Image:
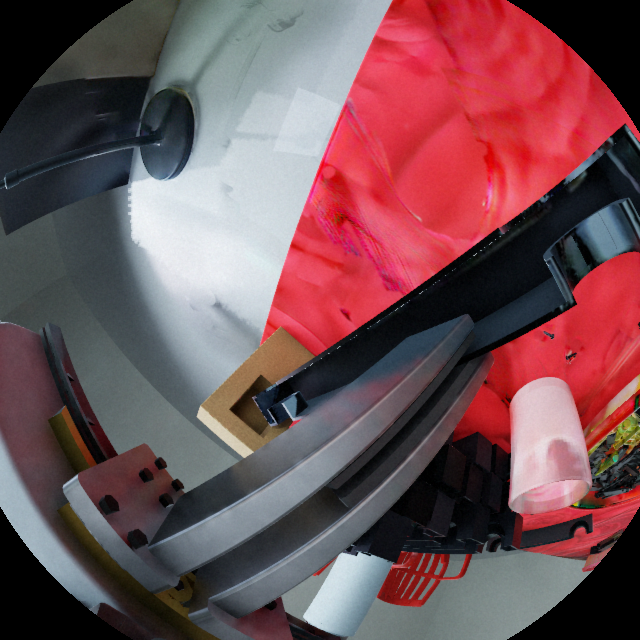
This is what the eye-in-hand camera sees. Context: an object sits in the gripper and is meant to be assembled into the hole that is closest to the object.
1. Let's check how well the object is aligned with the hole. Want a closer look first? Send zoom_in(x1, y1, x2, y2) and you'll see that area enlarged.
zoom_in(180, 290, 370, 480)
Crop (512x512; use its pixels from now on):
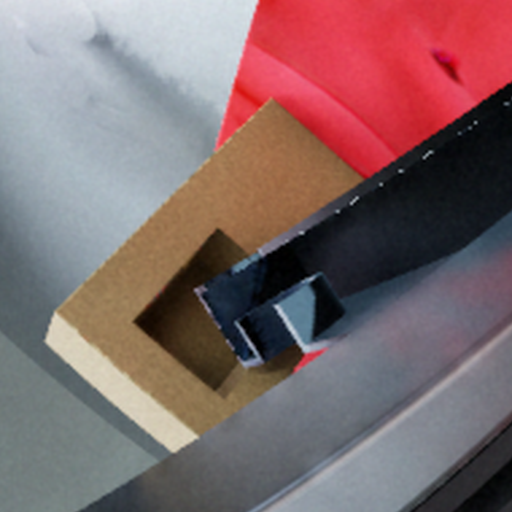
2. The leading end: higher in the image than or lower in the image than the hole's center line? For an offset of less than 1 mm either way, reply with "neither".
Higher
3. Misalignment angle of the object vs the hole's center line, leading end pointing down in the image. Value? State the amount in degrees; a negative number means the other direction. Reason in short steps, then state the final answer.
Leading end at [265, 299]
50 mm back along its center line: [366, 252]
If it were straight, that would be at [360, 221]
The difference has a component of 28.9 px down in the image
At about 4.71 px/mm, that's 28.9 / 4.71 = 6.1 mm
Its back end leans asin(6.1 / 50) = 7° that way, so its leading end points up in the image
=> -7
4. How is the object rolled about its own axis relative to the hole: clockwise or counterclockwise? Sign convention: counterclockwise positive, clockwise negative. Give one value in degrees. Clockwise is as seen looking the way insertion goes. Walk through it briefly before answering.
Across its leading end, its midline runs from [241, 261] to [289, 337]
Matched to the hole, that would run from [232, 269] to [298, 329]
So it's rolled about 17° clockwise
=> -17
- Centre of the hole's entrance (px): [220, 310]
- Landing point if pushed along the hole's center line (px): [261, 303]
